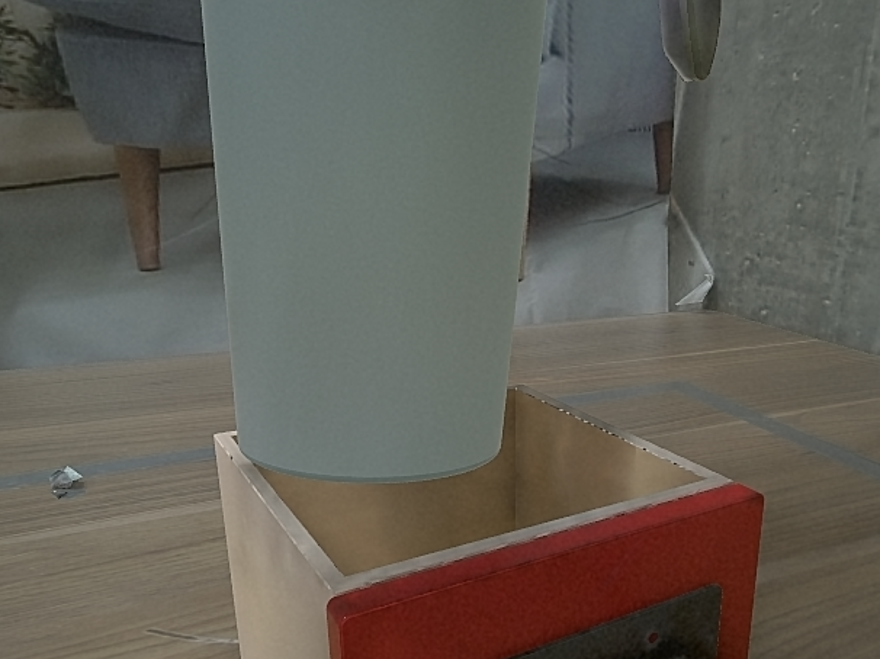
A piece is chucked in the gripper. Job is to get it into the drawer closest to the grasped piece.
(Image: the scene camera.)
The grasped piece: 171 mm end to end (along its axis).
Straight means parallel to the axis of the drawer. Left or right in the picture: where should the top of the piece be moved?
Left

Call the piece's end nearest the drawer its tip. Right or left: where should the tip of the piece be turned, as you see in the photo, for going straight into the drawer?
right

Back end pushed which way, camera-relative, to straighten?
Toward the camera.

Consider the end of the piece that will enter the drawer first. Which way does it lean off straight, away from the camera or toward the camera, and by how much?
Toward the camera, 5°

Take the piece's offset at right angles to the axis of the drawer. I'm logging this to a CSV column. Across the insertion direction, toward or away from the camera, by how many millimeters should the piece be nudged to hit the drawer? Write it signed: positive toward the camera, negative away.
-2.2

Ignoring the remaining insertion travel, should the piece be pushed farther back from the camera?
Yes.

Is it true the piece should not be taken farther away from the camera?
No

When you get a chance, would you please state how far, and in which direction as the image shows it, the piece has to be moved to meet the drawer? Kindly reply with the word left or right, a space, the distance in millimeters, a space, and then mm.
right 22.9 mm

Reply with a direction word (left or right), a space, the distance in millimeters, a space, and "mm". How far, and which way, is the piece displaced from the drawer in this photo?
left 22.9 mm
